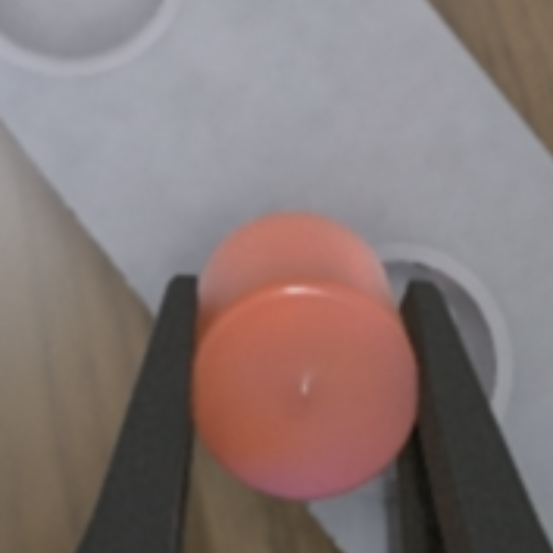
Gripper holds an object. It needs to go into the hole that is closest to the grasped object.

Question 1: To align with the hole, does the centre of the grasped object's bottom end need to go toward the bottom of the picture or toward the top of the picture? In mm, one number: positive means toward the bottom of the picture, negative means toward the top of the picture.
10

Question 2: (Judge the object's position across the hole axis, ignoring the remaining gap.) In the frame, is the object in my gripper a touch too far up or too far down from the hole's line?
up

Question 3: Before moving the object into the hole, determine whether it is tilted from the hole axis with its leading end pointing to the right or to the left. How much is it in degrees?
Right, 10 degrees

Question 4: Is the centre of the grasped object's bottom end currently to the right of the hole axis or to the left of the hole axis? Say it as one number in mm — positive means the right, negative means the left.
-17

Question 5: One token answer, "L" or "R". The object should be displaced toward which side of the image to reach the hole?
R

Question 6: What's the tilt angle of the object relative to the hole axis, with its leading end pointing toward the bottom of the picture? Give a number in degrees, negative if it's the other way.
-14

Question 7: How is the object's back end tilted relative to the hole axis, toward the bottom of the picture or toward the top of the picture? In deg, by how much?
Down, 14 degrees
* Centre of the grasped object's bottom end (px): (293, 306)
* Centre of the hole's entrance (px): (398, 367)
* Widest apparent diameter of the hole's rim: 218 px
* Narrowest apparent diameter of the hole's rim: 198 px
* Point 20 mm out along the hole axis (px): (452, 400)
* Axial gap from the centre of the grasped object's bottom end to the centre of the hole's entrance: 5 mm
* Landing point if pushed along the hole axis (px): (284, 301)
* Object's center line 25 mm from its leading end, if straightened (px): (344, 339)
